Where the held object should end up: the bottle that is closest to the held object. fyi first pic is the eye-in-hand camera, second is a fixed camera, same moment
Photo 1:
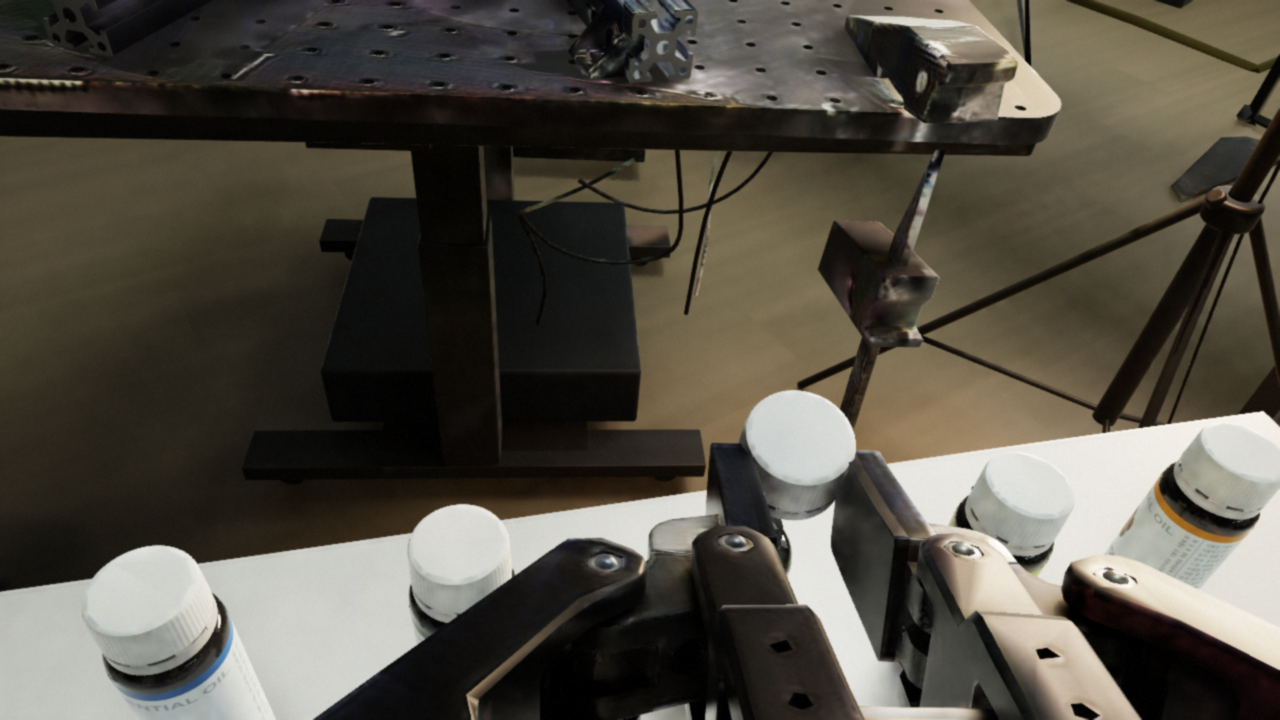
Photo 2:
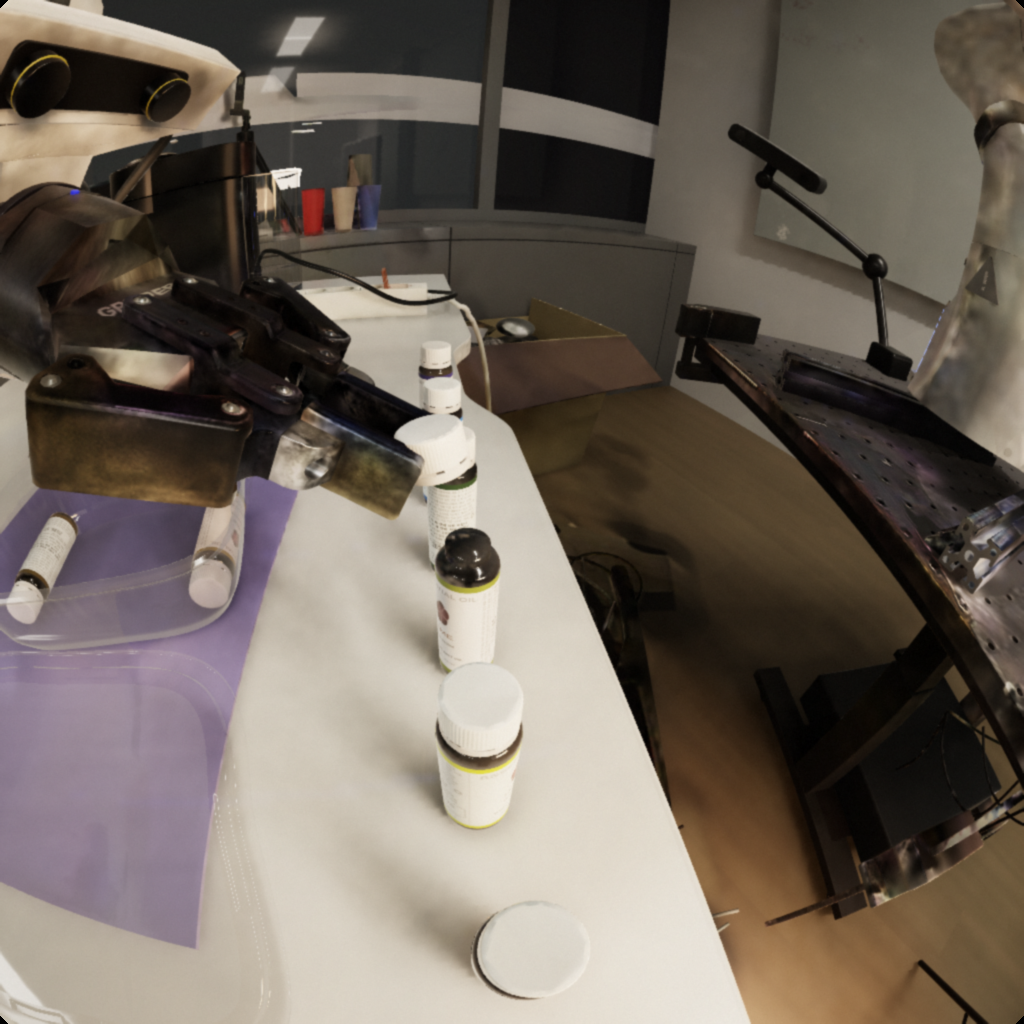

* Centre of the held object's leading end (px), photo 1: [787, 471]
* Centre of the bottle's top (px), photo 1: [748, 524]
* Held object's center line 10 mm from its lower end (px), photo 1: [796, 445]
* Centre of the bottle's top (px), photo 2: [467, 542]
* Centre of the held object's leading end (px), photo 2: [437, 467]
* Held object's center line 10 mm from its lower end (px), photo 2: [429, 439]
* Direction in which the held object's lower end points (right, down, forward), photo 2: [0.15, 0.81, 0.56]
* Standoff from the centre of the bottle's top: 30.6 mm
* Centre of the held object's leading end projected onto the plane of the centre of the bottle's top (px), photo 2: [438, 543]
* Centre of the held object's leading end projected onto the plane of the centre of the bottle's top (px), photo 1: [761, 561]

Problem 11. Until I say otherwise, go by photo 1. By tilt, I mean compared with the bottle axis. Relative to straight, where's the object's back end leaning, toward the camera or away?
It's leaning toward the camera.

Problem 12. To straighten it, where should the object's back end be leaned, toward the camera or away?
It should be leaned away from the camera.

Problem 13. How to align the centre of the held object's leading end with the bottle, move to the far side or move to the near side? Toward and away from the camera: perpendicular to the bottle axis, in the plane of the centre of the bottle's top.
Far side

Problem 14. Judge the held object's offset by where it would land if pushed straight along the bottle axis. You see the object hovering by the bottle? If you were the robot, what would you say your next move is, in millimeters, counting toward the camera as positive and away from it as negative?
-8.9 mm

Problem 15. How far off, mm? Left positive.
-5.0 mm

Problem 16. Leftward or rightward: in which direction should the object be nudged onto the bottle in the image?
Leftward
